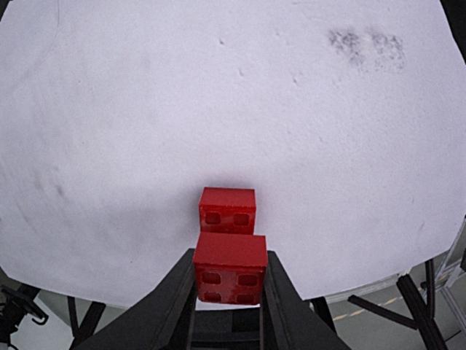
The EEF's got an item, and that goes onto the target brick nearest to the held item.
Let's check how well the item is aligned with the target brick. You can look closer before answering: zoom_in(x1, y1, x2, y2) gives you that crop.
zoom_in(160, 180, 280, 300)
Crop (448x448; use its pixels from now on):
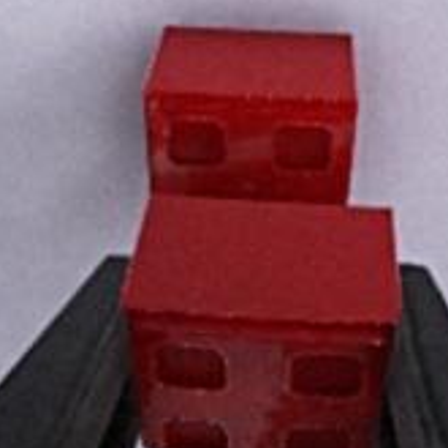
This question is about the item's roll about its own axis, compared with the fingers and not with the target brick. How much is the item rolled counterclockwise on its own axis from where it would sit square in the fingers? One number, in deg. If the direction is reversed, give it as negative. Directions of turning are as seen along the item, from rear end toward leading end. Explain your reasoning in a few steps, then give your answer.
Across its leading end, its midline runs from [155, 275] to [381, 288]
Square in the fingers, that would run from [155, 275] to [381, 289]
So it's rolled about 0°
Answer: 0
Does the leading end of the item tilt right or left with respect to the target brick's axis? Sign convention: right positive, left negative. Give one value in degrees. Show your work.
Leading end at [267, 284]
20 mm back along its center line: [257, 404]
If it were straight, that would be at [259, 402]
The difference has a component of 2.3 px left
At about 8.42 px/mm, that's 2.3 / 8.42 = 0.3 mm
Its rear end leans asin(0.3 / 20) = 1° that way, so its leading end points right
Answer: 1
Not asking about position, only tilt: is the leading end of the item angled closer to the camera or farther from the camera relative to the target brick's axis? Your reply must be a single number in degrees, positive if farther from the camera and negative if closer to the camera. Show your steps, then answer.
Leading end at [267, 284]
20 mm back along its center line: [257, 404]
If it were straight, that would be at [259, 402]
The difference has a component of 1.4 px farther from the camera
At about 4.61 px/mm, that's 1.4 / 4.61 = 0.3 mm
Its rear end leans asin(0.3 / 20) = 1° that way, so its leading end points closer to the camera
Answer: -1
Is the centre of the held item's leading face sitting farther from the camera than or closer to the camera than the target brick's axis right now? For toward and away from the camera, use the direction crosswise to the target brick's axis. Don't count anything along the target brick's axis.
farther
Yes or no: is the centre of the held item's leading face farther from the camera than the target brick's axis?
yes
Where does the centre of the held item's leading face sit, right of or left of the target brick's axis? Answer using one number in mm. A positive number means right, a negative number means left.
4.0
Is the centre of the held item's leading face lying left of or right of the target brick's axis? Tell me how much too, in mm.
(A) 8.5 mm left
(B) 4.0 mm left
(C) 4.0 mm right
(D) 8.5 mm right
C
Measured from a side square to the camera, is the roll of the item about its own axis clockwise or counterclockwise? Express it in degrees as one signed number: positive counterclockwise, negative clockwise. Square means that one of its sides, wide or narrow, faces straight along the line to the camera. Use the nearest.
2
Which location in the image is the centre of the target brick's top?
[247, 187]
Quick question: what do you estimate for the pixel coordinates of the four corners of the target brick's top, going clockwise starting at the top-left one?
[148, 104], [350, 114], [335, 258], [158, 248]
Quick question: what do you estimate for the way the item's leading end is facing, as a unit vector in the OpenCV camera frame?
[0.06, -0.45, 0.89]
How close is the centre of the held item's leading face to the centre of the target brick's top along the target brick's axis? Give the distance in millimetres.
16.5 mm
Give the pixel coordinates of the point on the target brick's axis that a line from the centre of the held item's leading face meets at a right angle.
[239, 266]
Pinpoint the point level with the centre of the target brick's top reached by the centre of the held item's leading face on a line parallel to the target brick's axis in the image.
[272, 205]
